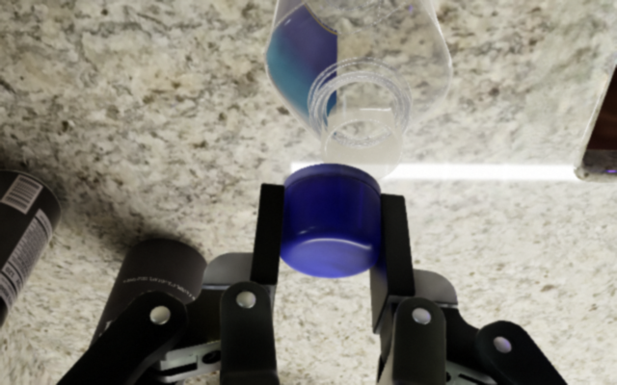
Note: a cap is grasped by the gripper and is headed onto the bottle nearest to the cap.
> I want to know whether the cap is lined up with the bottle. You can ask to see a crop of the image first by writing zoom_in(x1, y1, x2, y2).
zoom_in(200, 120, 430, 350)
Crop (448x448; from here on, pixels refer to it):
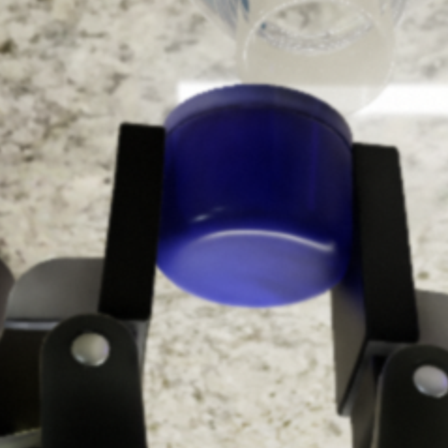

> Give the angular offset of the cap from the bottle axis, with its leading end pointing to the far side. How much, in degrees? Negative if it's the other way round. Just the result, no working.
-15

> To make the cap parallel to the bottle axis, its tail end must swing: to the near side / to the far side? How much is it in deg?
Near side, 15 degrees

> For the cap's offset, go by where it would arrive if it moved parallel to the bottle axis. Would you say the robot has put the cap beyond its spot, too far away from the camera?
Yes

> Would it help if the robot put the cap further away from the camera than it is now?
No

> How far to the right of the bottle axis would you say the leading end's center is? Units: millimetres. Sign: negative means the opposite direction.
-9.6

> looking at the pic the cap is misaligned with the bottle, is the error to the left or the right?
to the left

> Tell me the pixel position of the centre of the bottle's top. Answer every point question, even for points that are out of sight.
(315, 59)

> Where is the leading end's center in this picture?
(256, 141)

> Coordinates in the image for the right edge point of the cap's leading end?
(353, 142)

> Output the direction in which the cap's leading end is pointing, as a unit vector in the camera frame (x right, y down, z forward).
[0.05, -0.82, 0.57]

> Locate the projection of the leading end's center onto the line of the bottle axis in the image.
(317, 84)

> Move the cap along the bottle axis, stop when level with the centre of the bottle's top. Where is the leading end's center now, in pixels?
(256, 116)

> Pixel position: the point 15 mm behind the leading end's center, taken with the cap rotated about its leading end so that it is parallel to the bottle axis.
(254, 206)
